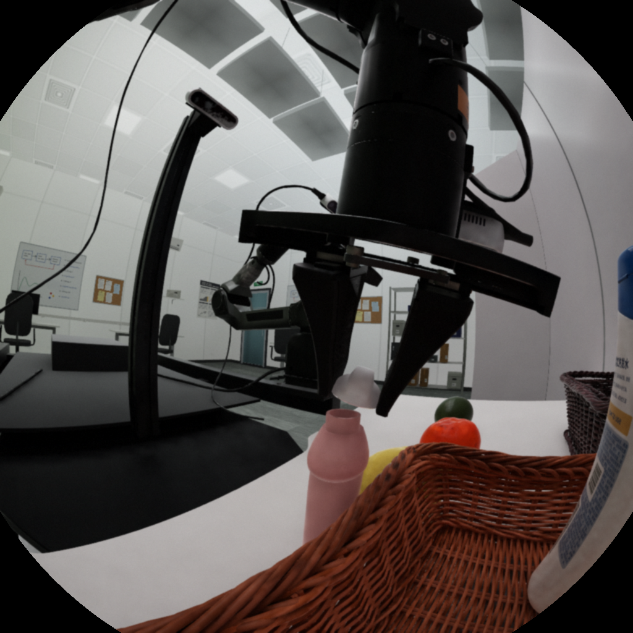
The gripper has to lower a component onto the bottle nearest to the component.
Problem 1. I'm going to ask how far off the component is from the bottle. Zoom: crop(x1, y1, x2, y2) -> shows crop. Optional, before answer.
crop(300, 320, 400, 420)
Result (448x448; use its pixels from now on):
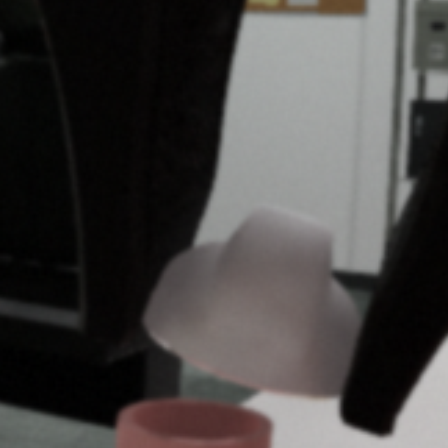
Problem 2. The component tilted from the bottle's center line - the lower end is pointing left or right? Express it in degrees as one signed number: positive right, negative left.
-16
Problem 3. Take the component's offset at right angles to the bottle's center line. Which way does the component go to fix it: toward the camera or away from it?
Toward the camera, 7.4 mm.
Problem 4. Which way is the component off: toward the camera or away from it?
Away from the camera, 7.4 mm.
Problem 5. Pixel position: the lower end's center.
[243, 357]
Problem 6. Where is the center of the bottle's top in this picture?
[195, 419]
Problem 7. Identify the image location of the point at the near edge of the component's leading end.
[242, 387]
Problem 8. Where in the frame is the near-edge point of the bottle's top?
[191, 443]
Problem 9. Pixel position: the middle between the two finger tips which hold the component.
[253, 340]
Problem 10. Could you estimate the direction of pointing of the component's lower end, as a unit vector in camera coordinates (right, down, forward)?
[-0.32, 0.95, -0.02]
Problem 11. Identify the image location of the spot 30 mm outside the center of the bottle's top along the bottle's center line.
[212, 177]
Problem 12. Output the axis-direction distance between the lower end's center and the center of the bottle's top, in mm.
6.6 mm
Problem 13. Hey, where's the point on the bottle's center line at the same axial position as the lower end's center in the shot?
[199, 368]
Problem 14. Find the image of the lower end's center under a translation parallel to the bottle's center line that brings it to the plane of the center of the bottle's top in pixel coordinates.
[239, 406]
